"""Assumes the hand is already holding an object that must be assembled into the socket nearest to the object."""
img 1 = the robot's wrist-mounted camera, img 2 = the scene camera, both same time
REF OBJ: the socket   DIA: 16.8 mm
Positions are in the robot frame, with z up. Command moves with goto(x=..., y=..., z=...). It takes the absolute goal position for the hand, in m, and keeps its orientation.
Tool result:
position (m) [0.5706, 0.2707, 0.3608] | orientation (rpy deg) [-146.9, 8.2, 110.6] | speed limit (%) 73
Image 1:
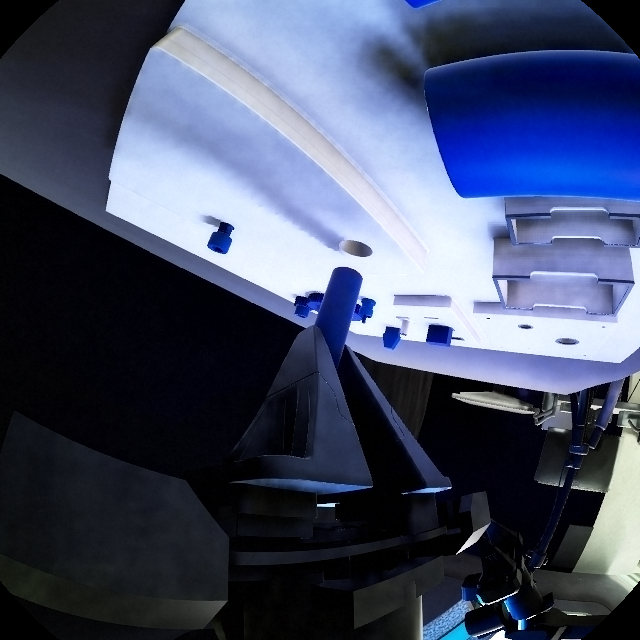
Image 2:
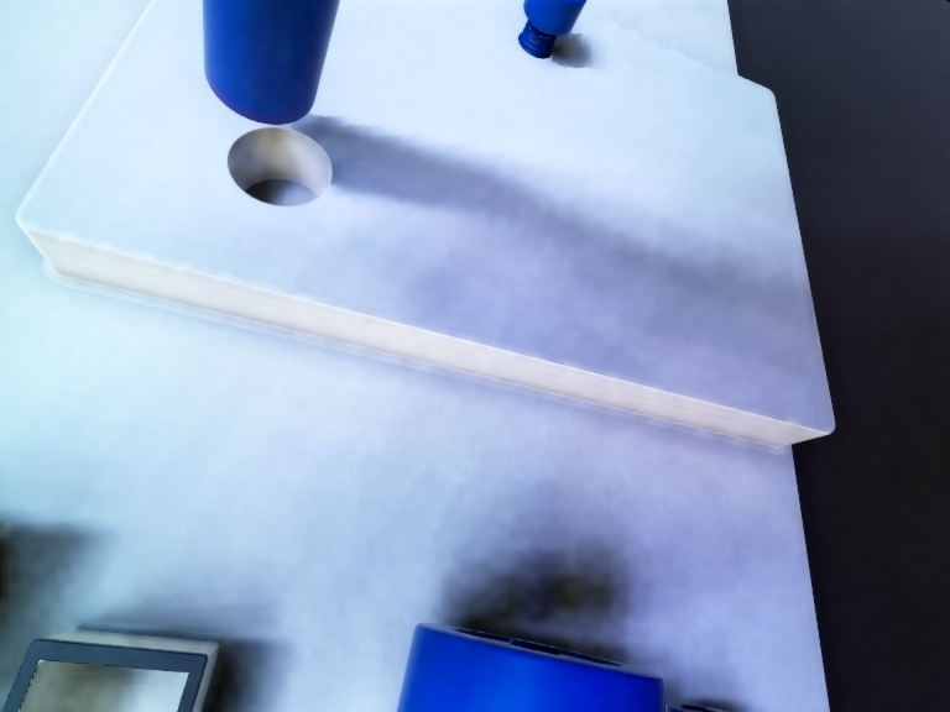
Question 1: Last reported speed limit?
73%
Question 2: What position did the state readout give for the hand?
[0.5706, 0.2707, 0.3608]
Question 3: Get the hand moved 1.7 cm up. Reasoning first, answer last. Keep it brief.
Now at [0.5706, 0.2707, 0.3608]
Move by [0.0000, 0.0000, 0.0170]
x: 0.5706 + 0.0000 = 0.5706
y: 0.2707 + 0.0000 = 0.2707
z: 0.3608 + 0.0170 = 0.3778
So: goto(x=0.5706, y=0.2707, z=0.3778)
